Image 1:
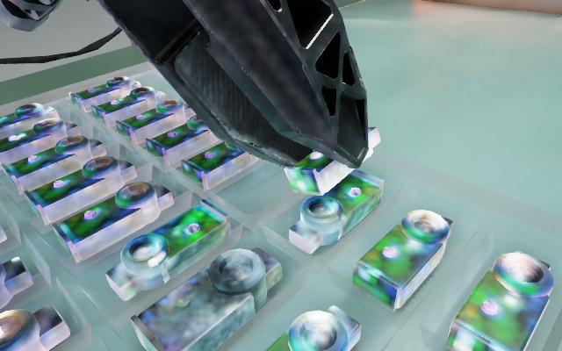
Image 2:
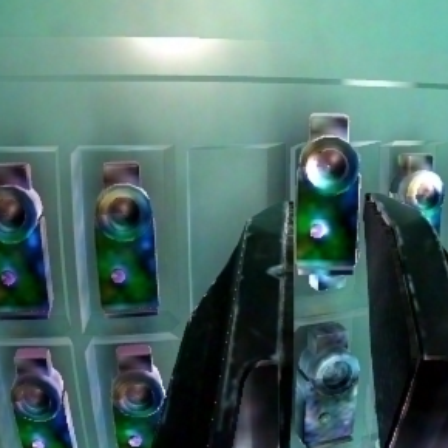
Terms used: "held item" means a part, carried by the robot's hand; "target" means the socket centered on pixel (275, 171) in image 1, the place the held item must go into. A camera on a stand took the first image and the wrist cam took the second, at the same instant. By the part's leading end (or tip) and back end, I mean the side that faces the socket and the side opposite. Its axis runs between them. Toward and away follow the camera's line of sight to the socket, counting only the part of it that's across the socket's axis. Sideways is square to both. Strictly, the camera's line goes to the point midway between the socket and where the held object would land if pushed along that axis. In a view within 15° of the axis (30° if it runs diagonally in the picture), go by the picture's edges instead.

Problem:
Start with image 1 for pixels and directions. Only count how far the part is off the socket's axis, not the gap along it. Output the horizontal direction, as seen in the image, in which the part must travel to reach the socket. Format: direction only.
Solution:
left
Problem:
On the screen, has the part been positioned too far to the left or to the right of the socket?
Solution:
It has been positioned too far to the right.
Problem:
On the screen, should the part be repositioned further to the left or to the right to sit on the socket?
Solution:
It should be repositioned further to the left.
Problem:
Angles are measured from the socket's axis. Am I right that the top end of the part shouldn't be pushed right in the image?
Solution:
No
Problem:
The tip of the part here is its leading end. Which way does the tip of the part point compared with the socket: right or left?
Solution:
Right
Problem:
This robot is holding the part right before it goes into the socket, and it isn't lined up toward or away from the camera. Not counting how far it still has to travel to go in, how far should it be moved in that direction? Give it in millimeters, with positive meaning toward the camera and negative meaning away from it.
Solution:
-5 mm
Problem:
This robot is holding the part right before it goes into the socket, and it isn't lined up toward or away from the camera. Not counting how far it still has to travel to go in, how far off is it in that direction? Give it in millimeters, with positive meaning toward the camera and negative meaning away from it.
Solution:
+5 mm
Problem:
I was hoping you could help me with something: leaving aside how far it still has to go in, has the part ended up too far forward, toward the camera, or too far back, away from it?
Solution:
forward
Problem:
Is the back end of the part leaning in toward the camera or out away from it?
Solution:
away
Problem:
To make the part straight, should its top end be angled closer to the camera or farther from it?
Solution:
It should be angled closer to the camera.
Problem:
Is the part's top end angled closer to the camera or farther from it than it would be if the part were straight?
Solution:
It's angled farther from the camera.
